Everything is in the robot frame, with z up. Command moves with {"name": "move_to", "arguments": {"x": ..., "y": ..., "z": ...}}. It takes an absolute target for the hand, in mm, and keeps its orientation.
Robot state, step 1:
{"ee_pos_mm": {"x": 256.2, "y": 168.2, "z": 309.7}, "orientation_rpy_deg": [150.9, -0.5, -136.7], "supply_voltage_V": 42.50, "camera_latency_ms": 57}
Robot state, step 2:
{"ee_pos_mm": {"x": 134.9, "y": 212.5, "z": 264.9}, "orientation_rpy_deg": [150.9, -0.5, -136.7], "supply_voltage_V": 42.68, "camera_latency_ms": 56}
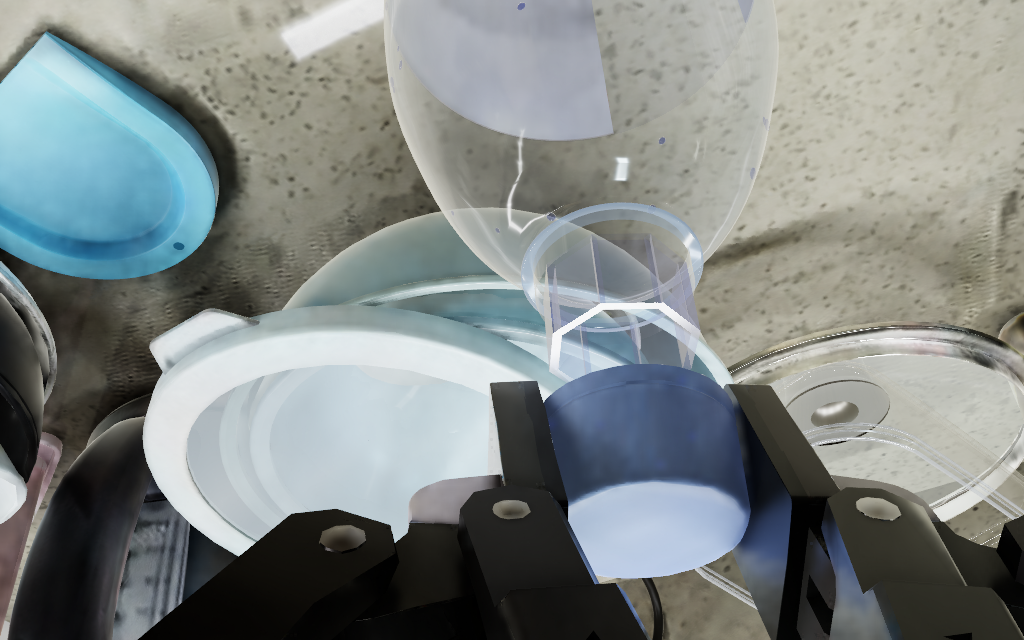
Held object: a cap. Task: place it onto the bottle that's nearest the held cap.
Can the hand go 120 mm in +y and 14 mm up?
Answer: {"name": "move_to", "arguments": {"x": 134.9, "y": 332.5, "z": 278.9}}
